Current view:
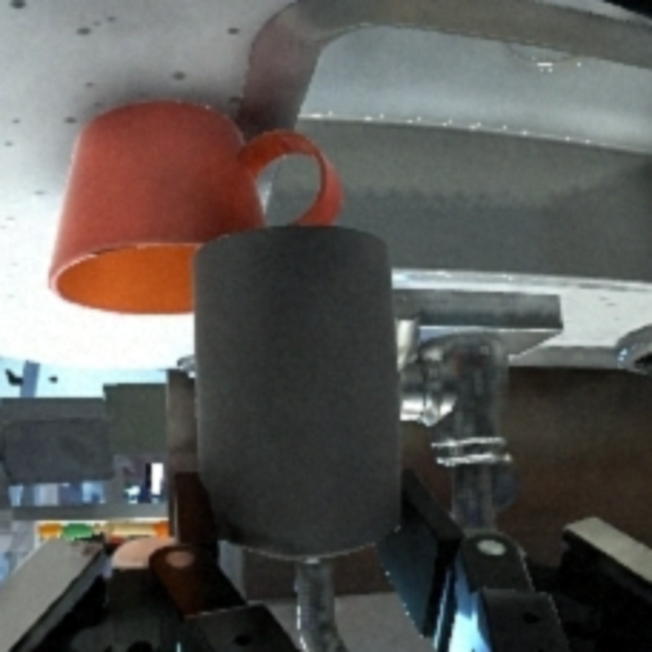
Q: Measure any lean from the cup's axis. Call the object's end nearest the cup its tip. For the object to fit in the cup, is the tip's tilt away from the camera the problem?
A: No
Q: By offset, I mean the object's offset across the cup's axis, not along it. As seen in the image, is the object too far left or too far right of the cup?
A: Too far right
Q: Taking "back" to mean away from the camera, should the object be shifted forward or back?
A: back
